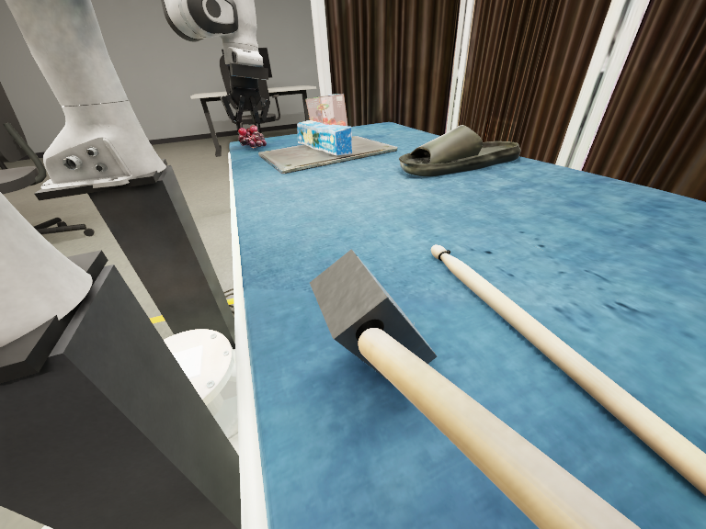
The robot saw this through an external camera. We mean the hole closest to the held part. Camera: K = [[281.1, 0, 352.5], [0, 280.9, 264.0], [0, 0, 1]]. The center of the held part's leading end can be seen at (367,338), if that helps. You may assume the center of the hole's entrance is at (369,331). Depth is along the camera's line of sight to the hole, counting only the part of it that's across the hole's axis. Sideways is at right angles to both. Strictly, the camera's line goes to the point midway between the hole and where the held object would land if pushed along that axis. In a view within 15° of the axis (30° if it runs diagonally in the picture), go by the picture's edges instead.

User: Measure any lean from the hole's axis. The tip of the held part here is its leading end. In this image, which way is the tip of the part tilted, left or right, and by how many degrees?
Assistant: Left, 14 degrees
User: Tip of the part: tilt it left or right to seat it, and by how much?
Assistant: Right by 14°
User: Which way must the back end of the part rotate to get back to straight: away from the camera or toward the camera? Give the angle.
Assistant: Away from the camera, 8°
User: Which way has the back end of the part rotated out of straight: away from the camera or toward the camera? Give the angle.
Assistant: Toward the camera, 8°
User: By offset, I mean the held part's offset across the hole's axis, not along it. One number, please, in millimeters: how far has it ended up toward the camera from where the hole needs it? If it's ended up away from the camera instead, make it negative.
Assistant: +4 mm
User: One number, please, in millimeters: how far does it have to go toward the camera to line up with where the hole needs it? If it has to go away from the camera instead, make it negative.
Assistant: -4 mm
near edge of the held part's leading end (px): (362,330)
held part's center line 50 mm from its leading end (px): (448,411)
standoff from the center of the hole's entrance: 6 mm
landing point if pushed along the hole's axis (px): (362,329)
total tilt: 16°
